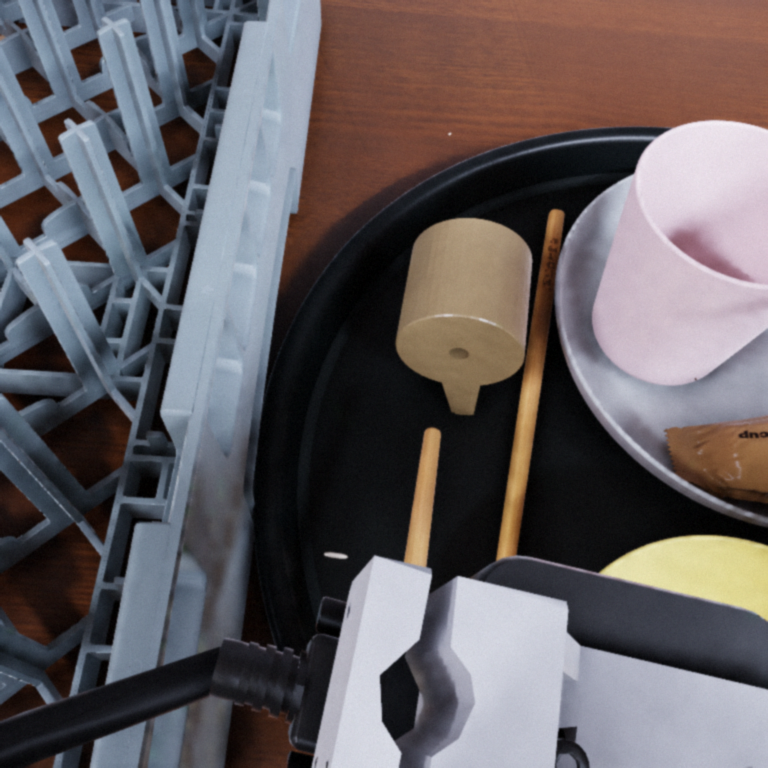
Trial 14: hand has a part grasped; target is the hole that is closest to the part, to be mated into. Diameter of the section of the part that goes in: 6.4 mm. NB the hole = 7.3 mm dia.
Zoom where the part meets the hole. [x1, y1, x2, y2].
[310, 290, 540, 520]
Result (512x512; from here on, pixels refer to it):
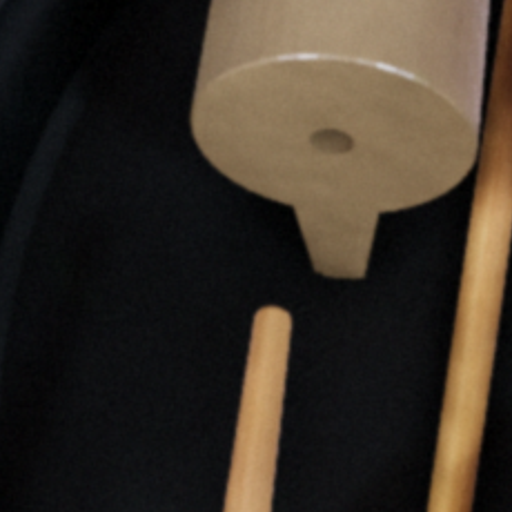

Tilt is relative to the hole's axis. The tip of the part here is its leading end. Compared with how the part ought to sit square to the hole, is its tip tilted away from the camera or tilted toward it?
Away from the camera

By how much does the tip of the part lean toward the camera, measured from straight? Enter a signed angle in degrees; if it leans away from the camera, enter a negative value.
-7°

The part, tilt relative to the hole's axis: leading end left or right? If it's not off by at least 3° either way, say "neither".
neither

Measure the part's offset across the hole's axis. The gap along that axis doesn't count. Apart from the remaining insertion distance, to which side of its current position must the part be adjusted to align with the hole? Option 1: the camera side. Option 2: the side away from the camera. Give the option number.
2
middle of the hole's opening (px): (331, 141)
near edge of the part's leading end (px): (275, 303)
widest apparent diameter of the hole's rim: 46 px
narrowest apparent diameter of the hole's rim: 25 px
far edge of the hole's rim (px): (329, 153)
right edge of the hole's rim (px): (354, 144)
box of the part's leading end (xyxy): [255, 302, 292, 323]
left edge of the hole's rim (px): (308, 138)
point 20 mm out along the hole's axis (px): (317, 249)
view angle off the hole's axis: 58°
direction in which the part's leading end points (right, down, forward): [0.15, -0.79, 0.60]
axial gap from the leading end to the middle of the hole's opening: 33.0 mm
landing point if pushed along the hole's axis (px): (300, 129)
